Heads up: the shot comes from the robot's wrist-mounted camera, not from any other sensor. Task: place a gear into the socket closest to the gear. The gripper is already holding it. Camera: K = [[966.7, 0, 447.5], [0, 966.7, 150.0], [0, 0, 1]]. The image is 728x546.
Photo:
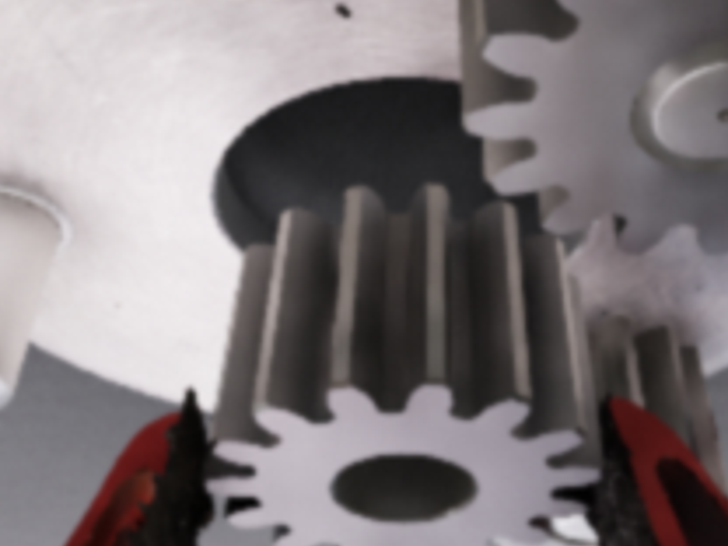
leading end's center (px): [408, 297]
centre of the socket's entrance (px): [408, 214]
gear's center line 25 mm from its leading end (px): [404, 487]
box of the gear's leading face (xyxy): [235, 180, 578, 388]
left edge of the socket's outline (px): [215, 212]
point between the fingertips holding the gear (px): [404, 402]
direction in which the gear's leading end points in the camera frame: [-0.01, -0.70, 0.71]
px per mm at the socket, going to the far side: 4.5
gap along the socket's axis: 12.8 mm
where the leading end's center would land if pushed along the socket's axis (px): [409, 215]
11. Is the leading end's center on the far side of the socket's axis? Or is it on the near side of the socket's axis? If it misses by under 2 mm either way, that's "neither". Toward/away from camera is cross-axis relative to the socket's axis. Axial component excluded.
neither
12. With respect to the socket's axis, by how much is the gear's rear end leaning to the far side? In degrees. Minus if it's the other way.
-5
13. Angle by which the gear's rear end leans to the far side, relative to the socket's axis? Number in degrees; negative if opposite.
-5
